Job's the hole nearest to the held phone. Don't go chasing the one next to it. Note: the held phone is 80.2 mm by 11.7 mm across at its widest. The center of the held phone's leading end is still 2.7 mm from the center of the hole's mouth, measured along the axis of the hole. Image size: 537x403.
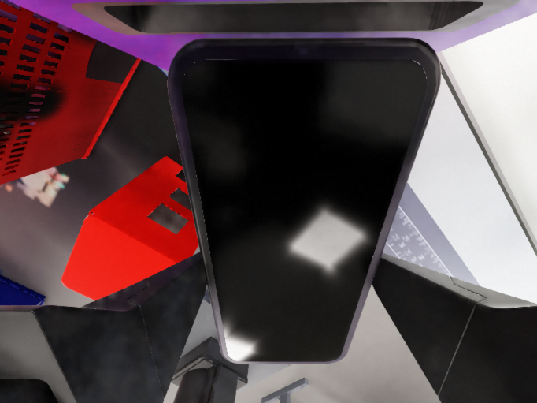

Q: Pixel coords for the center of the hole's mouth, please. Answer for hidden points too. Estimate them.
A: [287, 19]
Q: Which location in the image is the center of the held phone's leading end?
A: [304, 40]
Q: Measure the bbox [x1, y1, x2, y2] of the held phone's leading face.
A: [180, 35, 435, 45]
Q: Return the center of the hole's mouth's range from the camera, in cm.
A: 7.5 cm
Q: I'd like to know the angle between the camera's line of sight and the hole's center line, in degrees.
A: 73°
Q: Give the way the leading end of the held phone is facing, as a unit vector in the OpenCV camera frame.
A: [0.00, -0.86, -0.51]
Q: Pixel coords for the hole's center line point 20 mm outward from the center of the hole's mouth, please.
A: [283, 109]
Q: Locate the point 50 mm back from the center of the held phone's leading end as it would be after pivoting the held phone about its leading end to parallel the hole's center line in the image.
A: [293, 206]
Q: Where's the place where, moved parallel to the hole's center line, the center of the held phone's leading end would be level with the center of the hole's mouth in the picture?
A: [305, 27]
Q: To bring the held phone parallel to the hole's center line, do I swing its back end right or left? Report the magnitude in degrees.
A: 0°
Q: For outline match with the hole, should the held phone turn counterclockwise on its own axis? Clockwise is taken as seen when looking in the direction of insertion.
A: yes
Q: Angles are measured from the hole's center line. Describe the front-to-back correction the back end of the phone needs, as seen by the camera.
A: Leaning toward the camera
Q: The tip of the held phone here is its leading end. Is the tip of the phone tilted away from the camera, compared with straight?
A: No
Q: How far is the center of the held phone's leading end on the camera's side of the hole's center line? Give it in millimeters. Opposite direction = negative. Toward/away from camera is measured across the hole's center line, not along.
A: -6
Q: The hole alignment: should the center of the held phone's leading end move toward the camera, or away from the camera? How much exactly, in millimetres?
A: toward, 6 mm
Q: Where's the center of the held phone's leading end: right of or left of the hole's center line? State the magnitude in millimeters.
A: right, 5 mm
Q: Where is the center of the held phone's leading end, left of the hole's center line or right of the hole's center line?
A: right
